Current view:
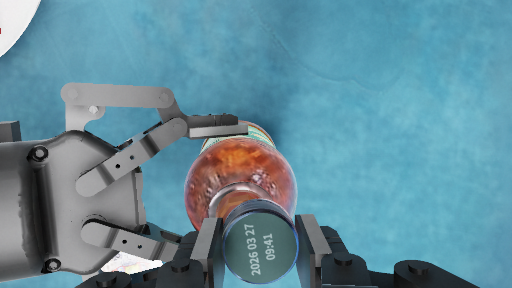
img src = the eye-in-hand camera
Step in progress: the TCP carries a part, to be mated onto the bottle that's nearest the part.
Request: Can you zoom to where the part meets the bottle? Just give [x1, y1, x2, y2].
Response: [180, 138, 330, 288]
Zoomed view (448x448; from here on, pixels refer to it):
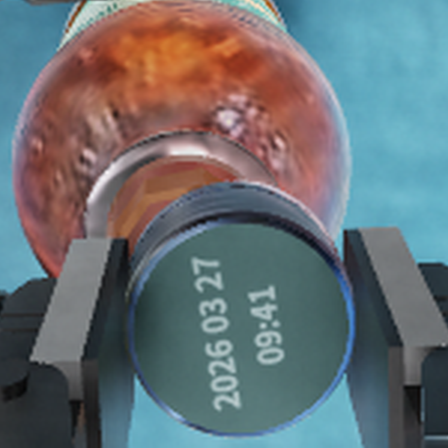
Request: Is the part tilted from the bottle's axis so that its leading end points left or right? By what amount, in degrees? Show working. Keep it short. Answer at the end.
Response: Leading end at (235, 286)
10 mm back along its center line: (239, 313)
If it were straight, that would be at (239, 314)
The difference has a component of 0.1 px left
At about 8.09 px/mm, that's 0.1 / 8.09 = 0.0 mm
Its tail end leans asin(0.0 / 10) = 0° that way
Answer: 0 degrees
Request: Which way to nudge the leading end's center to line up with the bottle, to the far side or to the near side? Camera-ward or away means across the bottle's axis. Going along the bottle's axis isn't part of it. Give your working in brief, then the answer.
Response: Leading end at (235, 286), bottle at (188, 259)
Gap along the axis ≈ 20.7 mm
Pushed straight on, it lands at (228, 238)
Its miss has a component of 17.1 px to the near side
Scale that way ≈ 6.5 px/mm
Offset = 17.1 / 6.5 = 2.6 mm
Answer: Far side
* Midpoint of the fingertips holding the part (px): (239, 326)
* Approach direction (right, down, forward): [-0.04, -0.13, 0.99]
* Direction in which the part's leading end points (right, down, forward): [-0.04, -0.10, 0.99]
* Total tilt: 1 degree
